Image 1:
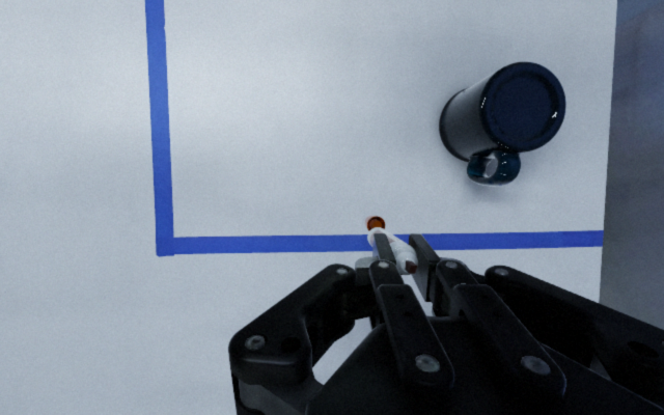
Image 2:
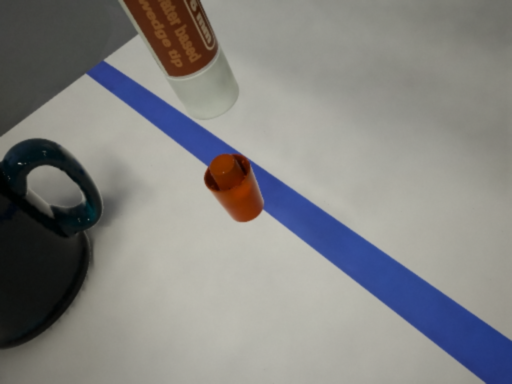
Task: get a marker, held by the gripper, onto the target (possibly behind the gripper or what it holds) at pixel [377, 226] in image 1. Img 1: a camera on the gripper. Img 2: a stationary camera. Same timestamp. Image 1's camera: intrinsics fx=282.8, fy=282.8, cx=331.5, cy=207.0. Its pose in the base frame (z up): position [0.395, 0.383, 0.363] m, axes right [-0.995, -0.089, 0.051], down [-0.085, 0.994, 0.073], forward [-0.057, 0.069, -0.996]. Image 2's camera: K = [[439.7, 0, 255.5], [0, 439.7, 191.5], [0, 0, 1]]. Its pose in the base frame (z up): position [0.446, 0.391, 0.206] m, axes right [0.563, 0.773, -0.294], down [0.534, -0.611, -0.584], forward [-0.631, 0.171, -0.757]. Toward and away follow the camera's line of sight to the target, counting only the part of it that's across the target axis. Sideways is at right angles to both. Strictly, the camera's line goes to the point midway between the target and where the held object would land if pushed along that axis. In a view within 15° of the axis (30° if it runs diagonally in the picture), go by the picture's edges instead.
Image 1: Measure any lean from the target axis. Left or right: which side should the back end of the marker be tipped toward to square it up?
Right
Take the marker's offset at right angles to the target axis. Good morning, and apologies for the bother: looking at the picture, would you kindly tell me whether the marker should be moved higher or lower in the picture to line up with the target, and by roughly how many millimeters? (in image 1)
Higher, by 5.5 mm
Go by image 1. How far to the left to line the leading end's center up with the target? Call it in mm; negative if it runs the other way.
-6.0
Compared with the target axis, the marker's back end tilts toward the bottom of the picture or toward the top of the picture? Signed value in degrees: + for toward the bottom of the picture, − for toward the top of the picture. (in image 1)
-3
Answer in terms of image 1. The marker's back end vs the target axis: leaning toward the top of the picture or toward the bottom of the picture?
up
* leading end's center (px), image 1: (377, 237)
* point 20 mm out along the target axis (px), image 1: (382, 229)
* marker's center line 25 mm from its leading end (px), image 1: (382, 241)
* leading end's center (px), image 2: (212, 97)
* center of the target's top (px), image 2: (221, 163)
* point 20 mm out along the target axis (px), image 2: (199, 123)
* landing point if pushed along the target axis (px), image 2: (243, 160)
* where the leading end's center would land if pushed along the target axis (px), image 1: (371, 231)
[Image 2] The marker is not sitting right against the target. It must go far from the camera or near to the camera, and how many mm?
Far from the camera, by 3.8 mm.
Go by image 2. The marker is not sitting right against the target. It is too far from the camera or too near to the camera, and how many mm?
Too near to the camera, by 3.8 mm.
